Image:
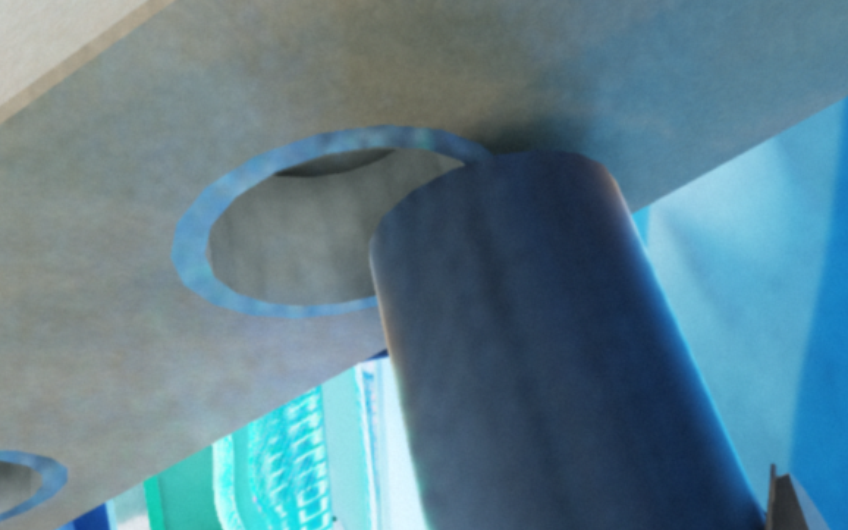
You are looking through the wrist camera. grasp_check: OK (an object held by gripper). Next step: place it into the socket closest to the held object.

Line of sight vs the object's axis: 61°
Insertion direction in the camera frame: [-0.35, -0.81, 0.48]
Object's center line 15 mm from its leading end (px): [540, 362]

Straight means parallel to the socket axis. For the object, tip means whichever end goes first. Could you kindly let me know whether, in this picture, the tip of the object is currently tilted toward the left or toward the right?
The tip is tilted toward the right.

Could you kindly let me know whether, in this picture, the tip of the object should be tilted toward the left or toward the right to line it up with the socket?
The tip should be tilted toward the left.
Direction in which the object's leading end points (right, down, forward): [-0.31, -0.82, 0.48]
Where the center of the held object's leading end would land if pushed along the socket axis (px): [482, 189]
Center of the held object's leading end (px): [498, 231]
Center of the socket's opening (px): [357, 236]

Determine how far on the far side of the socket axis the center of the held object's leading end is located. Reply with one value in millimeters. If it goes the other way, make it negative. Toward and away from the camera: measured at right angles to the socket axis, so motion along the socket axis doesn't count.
-1.6
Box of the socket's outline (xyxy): [207, 147, 487, 305]

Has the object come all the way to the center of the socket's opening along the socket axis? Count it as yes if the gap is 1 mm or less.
No
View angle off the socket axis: 58°
